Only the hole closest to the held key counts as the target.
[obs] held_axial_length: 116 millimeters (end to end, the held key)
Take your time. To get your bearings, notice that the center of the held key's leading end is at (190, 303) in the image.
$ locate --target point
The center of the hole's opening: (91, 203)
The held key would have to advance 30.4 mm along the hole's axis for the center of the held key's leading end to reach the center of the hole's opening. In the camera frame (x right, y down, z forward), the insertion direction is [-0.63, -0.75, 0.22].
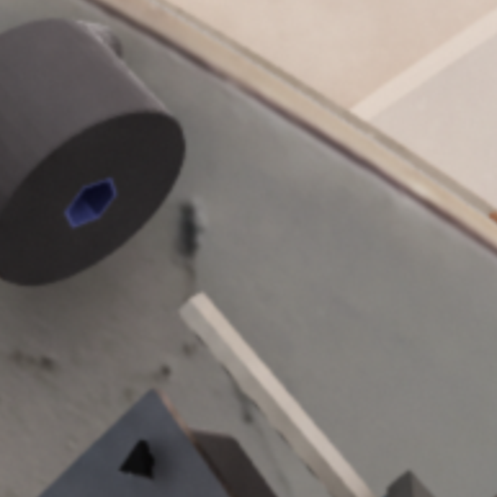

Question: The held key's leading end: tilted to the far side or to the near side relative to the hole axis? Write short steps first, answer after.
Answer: If it were straight, the held key would be seen about 68° from end-on
It's seen about 77° from end-on
Its tail end leans 77 - 68 = 9° to the far side, so its leading end points to the near side
Final answer: near side
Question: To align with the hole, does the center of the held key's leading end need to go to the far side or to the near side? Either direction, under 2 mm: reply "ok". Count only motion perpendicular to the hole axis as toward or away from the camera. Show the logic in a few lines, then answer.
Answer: Leading end at (190, 303), hole at (91, 203)
Gap along the axis ≈ 30.4 mm
Pushed straight in, it lands at (105, 202)
Its miss has a component of 8.9 px to the far side
Scale that way ≈ 2.34 px/mm
Offset = 8.9 / 2.34 = 3.8 mm
Final answer: near side
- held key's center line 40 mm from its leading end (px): (320, 455)
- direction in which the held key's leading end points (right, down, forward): [-0.65, -0.76, 0.06]
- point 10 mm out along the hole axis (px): (117, 235)
